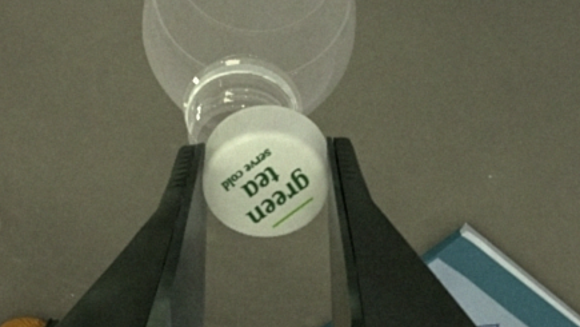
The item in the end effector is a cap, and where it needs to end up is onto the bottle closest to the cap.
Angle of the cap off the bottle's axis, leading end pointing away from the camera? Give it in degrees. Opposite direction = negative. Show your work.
If it were straight, the cap would be seen about 37° from end-on
It's seen about 33° from end-on
Its back end leans 37 - 33 = 4° toward the camera, so its leading end points away from the camera
Final answer: 4
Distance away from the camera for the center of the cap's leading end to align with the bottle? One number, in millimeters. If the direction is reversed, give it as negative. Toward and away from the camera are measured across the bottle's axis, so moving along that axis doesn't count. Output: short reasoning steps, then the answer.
Leading end at (267,158), bottle at (239,145)
Gap along the axis ≈ 8.8 mm
Pushed straight on, it lands at (267,137)
Its miss has a component of 9.7 px toward the camera
Scale that way ≈ 3.18 px/mm
Offset = 9.7 / 3.18 = 3.1 mm
Final answer: 3.1
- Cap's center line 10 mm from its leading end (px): (266,181)
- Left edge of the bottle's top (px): (190,143)
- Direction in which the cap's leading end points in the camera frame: [-0.07, -0.43, 0.90]
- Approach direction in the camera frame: [-0.06, -0.51, 0.86]
